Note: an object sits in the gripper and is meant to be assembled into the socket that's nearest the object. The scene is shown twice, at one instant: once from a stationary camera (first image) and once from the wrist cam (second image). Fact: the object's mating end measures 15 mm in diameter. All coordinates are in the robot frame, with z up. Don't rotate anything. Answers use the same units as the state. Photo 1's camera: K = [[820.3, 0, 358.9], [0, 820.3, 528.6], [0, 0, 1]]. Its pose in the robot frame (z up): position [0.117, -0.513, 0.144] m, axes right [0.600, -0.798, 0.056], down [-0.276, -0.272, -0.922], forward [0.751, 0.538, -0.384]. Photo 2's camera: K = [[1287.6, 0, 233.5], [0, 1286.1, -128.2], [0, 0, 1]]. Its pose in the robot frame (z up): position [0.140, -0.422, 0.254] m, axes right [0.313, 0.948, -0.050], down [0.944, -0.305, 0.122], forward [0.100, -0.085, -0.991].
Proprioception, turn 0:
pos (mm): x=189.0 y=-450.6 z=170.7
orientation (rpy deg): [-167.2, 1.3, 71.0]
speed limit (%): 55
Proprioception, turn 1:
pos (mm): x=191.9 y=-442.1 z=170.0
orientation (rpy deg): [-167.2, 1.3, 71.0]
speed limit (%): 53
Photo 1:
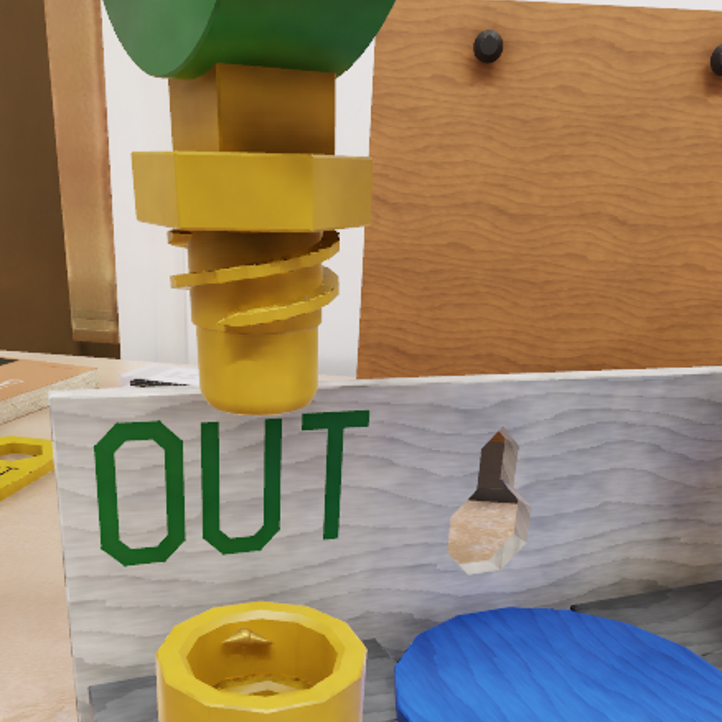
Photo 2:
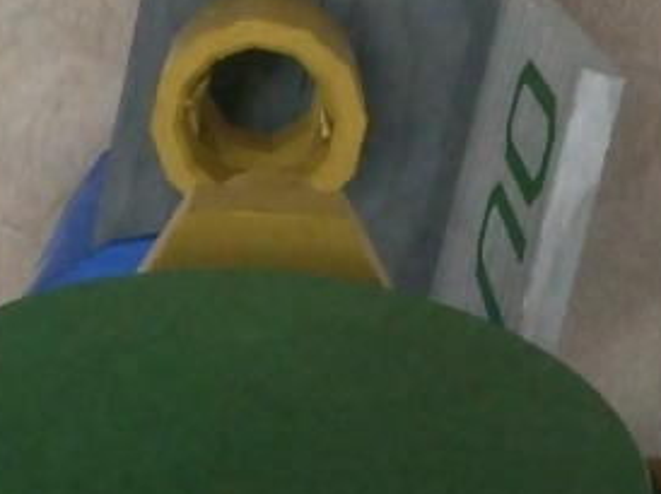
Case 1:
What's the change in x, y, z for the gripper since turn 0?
x=2.9 y=8.5 z=-0.7
